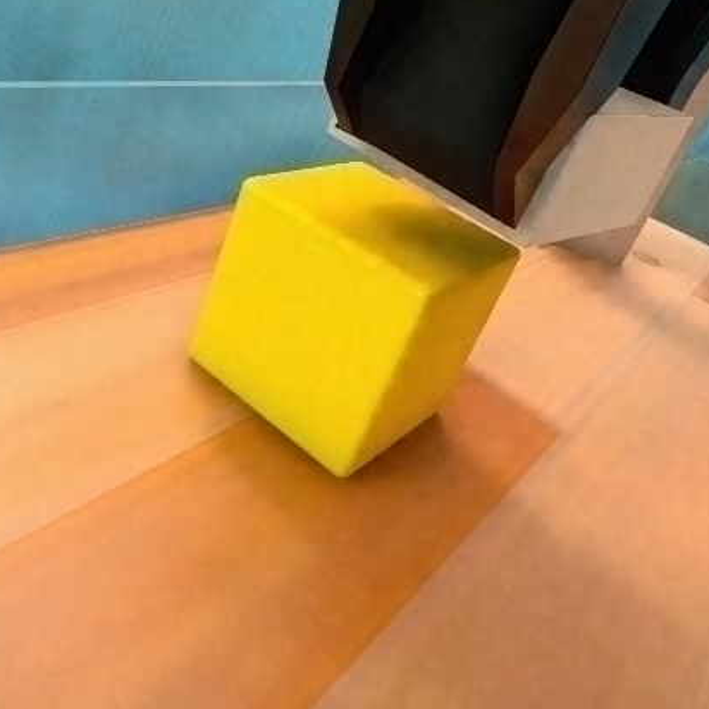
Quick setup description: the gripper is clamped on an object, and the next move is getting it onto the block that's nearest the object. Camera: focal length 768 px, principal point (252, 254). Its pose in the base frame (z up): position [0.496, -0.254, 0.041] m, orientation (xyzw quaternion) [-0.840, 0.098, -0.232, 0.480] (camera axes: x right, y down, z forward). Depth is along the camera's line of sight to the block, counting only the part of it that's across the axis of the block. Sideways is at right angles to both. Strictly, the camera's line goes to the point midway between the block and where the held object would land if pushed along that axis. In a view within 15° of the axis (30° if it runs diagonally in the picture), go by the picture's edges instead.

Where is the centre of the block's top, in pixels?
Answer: (389, 213)
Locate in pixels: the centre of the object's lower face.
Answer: (482, 179)
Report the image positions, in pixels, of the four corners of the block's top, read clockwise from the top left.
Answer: (239, 174), (359, 157), (527, 249), (432, 294)
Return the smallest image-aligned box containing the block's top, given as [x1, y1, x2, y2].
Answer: [239, 157, 527, 294]
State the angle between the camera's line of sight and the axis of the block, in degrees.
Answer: 71
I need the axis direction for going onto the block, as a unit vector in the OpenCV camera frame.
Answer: [-0.30, 0.85, 0.43]
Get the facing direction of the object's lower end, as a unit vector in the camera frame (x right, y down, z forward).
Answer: [-0.27, 0.86, 0.43]
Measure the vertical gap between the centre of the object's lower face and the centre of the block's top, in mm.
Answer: 9.6
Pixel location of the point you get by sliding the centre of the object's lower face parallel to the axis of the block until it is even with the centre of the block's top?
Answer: (451, 245)
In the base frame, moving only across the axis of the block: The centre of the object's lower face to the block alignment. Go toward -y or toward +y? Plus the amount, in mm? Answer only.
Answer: 7.6 mm +y
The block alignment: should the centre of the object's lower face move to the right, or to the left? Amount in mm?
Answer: 8.9 mm left
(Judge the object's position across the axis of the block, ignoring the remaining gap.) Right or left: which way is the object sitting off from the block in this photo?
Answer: right
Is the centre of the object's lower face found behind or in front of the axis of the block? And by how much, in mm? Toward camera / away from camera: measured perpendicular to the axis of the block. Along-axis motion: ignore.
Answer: 2.0 mm in front
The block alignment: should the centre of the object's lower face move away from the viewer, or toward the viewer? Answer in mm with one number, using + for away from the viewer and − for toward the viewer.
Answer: 2.0
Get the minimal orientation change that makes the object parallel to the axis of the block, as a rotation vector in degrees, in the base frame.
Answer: [1, 1, 0]
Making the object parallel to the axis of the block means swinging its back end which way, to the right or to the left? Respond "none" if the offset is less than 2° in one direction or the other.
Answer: none
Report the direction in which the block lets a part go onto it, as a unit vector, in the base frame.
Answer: [0.00, 0.00, -1.00]
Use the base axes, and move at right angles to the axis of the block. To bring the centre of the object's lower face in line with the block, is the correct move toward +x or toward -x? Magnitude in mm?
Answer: 5.1 mm -x
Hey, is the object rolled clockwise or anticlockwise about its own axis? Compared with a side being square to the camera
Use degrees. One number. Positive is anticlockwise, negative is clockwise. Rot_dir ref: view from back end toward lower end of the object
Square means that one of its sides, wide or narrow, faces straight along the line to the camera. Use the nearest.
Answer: -26
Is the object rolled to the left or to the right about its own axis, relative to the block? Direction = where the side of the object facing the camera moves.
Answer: left
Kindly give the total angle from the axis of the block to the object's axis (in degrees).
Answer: 1
